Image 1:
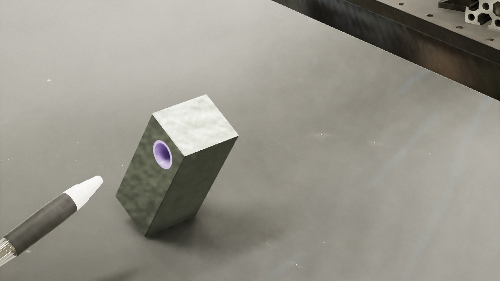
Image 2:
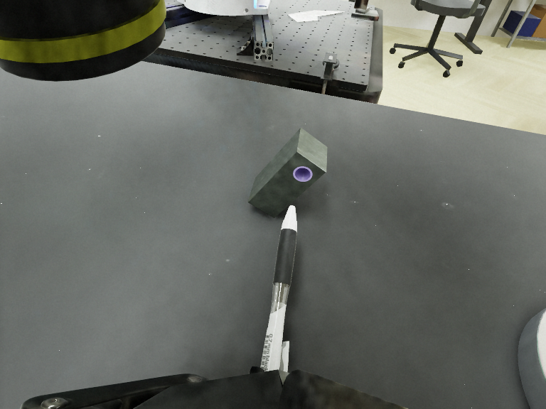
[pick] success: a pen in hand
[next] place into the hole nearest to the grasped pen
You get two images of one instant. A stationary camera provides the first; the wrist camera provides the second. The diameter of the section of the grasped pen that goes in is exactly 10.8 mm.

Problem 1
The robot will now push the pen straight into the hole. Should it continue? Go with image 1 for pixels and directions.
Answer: No. Swing the pen's tail end 15° toward the top of the picture and 9° to the near side, pivoting on its leading end. Move the pen 5.0 mm to the near side. Then guide it straight in.
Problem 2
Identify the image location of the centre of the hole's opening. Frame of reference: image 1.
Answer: (162, 154)
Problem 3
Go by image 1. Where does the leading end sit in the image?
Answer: (100, 178)
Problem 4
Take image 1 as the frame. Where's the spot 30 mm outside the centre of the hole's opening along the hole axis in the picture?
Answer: (111, 174)
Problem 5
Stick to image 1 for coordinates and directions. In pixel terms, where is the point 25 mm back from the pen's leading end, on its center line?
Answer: (58, 210)
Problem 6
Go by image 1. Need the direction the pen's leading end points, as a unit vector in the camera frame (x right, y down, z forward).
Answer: [0.70, -0.55, 0.46]
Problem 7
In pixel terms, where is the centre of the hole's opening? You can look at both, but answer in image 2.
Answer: (302, 174)
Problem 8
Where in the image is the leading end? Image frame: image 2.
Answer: (292, 206)
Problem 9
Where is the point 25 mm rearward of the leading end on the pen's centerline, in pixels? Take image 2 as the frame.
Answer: (287, 241)
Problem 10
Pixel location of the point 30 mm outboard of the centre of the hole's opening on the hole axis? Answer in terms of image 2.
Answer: (299, 201)
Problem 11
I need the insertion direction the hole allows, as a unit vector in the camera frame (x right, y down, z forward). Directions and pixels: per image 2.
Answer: [0.15, -0.68, 0.72]
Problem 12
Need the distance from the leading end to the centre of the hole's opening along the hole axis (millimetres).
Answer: 33.3 mm
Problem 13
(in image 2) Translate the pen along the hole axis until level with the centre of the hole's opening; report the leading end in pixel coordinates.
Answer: (296, 176)
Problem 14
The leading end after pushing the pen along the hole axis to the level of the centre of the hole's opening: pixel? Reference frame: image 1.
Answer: (157, 157)
